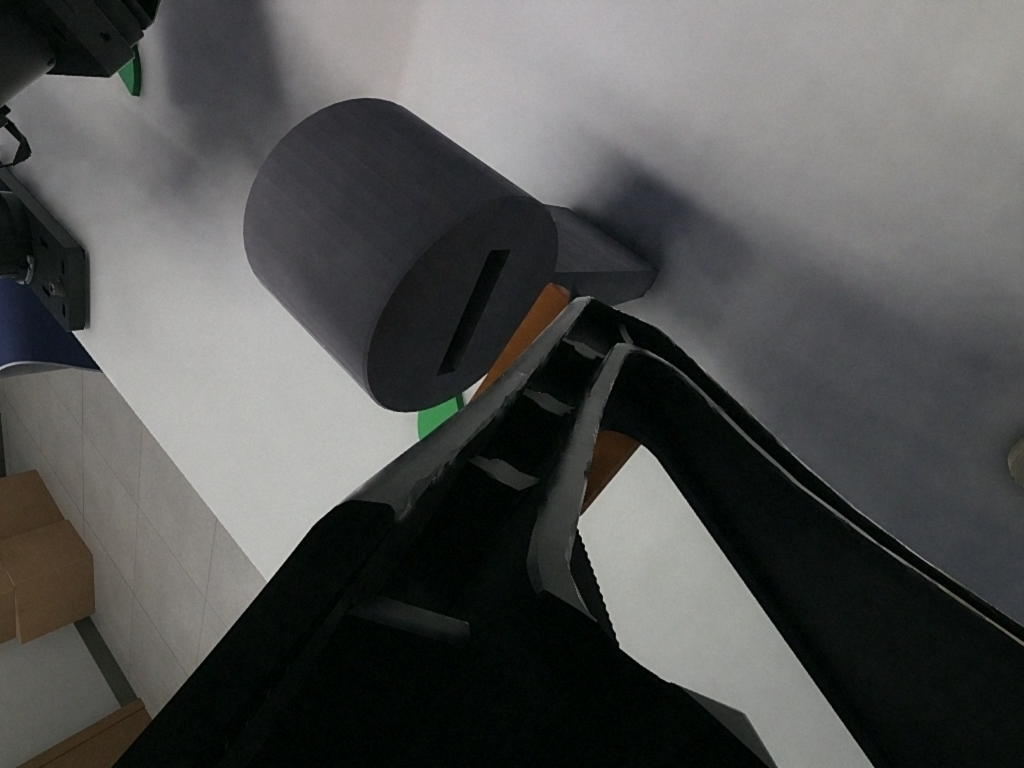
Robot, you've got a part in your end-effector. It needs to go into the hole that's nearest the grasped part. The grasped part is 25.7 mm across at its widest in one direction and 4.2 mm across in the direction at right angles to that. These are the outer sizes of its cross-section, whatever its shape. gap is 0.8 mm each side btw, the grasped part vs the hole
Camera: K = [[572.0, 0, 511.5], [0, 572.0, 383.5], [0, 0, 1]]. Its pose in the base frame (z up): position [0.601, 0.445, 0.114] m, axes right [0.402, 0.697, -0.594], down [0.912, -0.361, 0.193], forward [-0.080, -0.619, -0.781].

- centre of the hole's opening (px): (471, 315)
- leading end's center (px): (511, 348)
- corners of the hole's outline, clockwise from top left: (490, 250), (511, 249), (456, 370), (435, 376)
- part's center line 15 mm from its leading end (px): (574, 409)
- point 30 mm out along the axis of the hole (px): (595, 421)
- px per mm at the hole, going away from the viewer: 2.7
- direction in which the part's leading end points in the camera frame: [-0.64, -0.64, 0.43]
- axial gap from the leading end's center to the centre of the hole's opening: 13 mm
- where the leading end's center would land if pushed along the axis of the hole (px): (457, 302)
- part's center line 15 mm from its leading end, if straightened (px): (579, 407)

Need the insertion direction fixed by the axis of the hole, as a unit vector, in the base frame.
[-0.87, -0.49, 0.00]

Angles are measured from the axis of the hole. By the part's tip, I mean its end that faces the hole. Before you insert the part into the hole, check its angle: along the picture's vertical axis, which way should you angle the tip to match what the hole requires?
Down

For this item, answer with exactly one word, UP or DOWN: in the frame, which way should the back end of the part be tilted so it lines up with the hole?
UP

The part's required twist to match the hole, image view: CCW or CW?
CCW

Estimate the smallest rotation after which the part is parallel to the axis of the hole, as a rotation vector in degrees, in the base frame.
[-2, 4, 1]

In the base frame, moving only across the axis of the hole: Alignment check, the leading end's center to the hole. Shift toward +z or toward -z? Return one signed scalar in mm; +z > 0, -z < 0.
-6

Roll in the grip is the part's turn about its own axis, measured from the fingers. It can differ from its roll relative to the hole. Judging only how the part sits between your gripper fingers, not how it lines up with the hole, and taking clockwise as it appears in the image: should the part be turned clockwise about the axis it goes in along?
No

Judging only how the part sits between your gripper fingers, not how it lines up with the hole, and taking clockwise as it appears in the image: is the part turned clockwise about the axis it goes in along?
Yes

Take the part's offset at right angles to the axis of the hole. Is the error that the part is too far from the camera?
No

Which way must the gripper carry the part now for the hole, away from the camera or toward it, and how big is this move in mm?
Away from the camera, 7 mm.

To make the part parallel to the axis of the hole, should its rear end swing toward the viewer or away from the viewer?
away

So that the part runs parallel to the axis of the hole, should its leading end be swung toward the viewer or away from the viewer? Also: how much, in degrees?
4° toward
